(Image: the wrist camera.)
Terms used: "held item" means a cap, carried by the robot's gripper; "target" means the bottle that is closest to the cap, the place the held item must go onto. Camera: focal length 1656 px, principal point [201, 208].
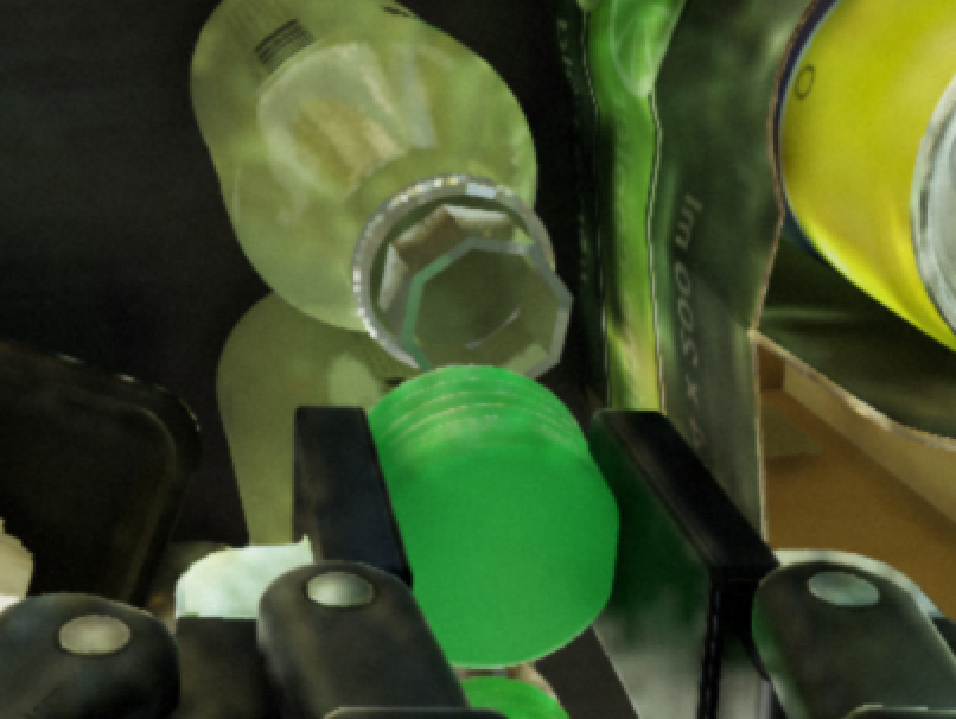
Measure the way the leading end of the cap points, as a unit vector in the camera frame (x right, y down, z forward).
[-0.02, -0.30, 0.95]
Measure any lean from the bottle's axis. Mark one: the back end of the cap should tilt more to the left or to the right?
right
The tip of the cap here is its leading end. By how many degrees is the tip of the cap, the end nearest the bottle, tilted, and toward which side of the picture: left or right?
3° to the right
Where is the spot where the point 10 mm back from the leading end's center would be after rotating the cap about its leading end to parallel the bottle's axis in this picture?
[484, 512]
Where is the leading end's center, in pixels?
[461, 472]
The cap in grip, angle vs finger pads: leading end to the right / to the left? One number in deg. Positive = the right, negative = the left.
0
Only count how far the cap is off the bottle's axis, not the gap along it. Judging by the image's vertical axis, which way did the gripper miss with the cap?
Down
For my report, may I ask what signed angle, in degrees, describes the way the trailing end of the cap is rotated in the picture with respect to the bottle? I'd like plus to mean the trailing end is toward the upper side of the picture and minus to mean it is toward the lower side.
-3°
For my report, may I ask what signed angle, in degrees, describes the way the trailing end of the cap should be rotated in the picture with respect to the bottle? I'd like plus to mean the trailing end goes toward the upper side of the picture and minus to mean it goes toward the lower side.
+3°
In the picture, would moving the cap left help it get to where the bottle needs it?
No
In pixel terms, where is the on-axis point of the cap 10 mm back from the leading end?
[478, 517]
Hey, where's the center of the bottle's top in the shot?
[486, 319]
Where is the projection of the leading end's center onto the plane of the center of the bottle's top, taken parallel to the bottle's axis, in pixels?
[422, 401]
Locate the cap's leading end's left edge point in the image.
[340, 472]
